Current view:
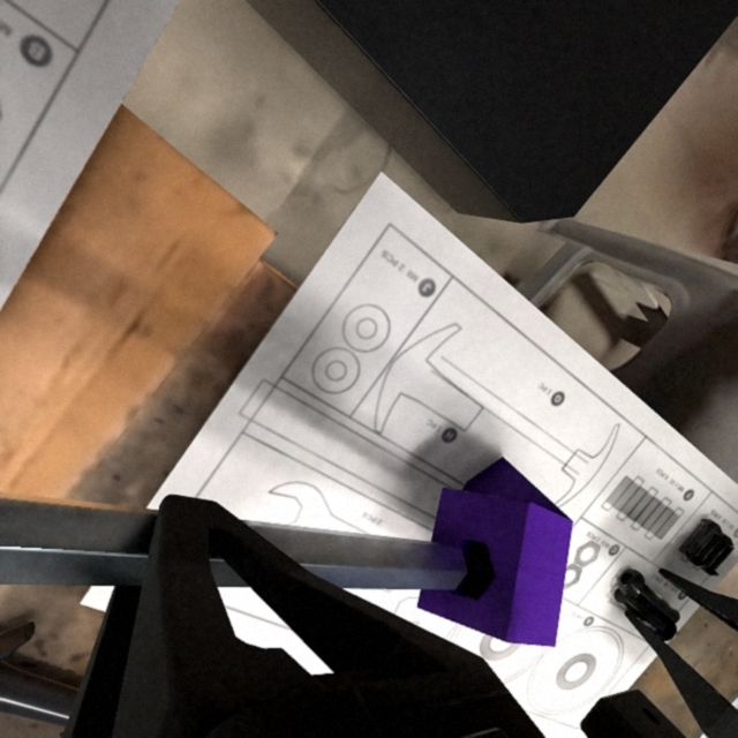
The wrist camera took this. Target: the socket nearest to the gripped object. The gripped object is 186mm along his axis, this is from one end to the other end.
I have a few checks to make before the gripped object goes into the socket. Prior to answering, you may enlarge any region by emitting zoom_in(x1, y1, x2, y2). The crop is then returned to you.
zoom_in(290, 480, 540, 730)
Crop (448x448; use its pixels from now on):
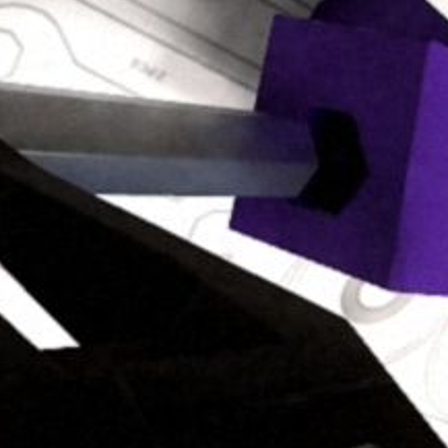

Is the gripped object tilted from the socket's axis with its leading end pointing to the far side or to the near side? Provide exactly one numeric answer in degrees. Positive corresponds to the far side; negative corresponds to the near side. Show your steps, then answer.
If it were straight, the gripped object would be seen about 35° from end-on
It's seen about 34° from end-on
Its back end leans 35 - 34 = 1° to the near side, so its leading end points to the far side
Answer: 1

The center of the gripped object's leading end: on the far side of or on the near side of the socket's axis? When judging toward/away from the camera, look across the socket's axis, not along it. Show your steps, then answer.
Leading end at (284, 154), socket at (319, 159)
Gap along the axis ≈ 3.5 mm
Pushed straight in, it lands at (293, 156)
Its miss has a component of 26.0 px to the far side
Scale that way ≈ 3.84 px/mm
Offset = 26.0 / 3.84 = 6.8 mm
Answer: Far side

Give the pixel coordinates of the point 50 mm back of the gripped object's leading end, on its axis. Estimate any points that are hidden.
(132, 144)

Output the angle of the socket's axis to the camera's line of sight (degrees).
33 deg

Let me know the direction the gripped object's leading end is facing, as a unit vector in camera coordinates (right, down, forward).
[0.67, 0.29, 0.68]
